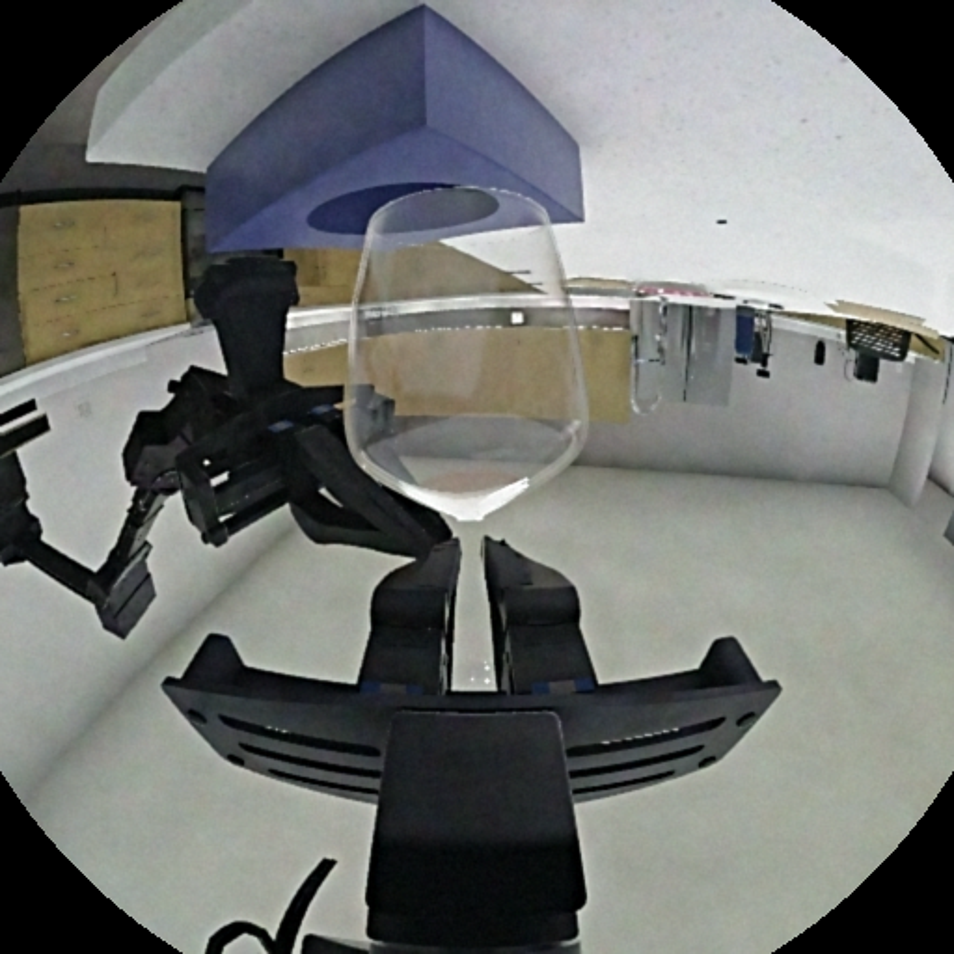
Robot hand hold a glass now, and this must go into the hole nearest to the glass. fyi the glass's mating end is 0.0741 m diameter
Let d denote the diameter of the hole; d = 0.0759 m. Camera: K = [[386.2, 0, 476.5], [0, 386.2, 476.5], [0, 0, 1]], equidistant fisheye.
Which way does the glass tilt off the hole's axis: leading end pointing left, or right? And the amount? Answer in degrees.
Right, 1°
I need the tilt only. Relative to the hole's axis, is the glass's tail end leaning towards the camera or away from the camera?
Towards
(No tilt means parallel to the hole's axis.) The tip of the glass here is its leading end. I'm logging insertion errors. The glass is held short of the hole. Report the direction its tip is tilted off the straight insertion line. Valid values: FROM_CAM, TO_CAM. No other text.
FROM_CAM
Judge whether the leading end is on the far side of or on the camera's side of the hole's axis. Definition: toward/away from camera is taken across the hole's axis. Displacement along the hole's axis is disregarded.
Camera's side
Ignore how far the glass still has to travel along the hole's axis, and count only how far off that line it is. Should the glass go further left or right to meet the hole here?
left
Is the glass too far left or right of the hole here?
right
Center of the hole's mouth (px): [402, 213]
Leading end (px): [458, 221]
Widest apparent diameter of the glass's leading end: 180 px
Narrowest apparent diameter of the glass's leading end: 59 px
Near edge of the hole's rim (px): [393, 183]
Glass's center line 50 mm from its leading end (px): [464, 355]
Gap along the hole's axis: 9.2 mm
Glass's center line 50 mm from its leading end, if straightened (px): [465, 354]
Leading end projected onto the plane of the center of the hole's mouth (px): [457, 198]
